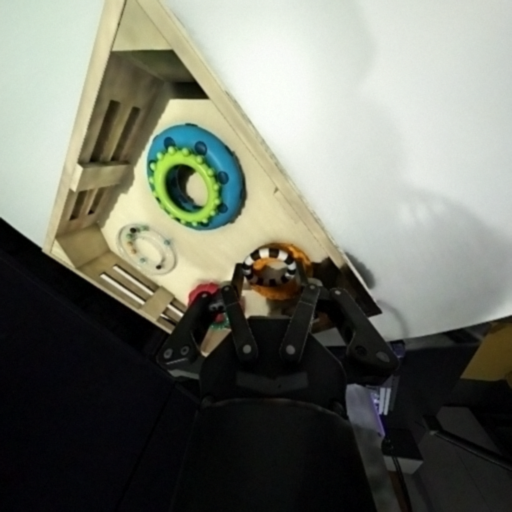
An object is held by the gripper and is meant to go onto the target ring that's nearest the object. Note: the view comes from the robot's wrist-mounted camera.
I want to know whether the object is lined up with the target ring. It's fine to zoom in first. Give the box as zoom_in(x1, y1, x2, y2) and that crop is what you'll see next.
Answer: zoom_in(200, 140, 380, 320)
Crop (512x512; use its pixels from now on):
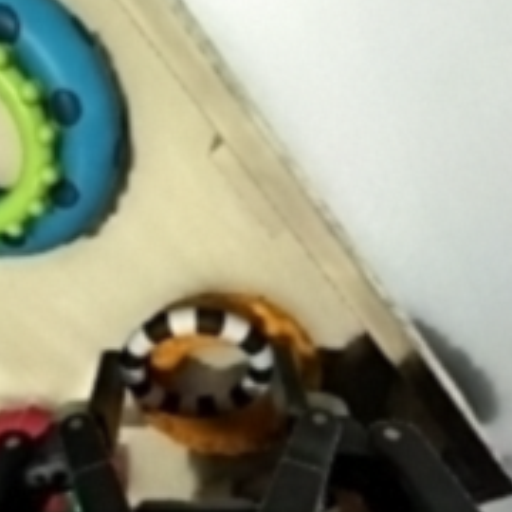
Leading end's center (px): x=195, y=358
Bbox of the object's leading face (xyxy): [124, 304, 268, 402]
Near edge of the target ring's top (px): x=229, y=321
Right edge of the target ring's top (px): x=309, y=406
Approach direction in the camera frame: [0.16, -0.54, 0.83]
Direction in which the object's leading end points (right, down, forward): [0.04, -0.70, 0.72]
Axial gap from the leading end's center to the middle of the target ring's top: 0.81 cm
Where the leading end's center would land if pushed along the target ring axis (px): x=197, y=347
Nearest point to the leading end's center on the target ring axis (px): x=218, y=407
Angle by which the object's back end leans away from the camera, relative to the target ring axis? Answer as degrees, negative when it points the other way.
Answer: +11
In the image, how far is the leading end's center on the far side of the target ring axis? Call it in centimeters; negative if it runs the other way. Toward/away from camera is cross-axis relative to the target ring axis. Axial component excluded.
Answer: -2.46
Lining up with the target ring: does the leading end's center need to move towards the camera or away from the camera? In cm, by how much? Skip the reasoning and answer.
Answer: Away, 2.46 cm
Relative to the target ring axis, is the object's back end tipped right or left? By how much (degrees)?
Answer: Right, 7 degrees
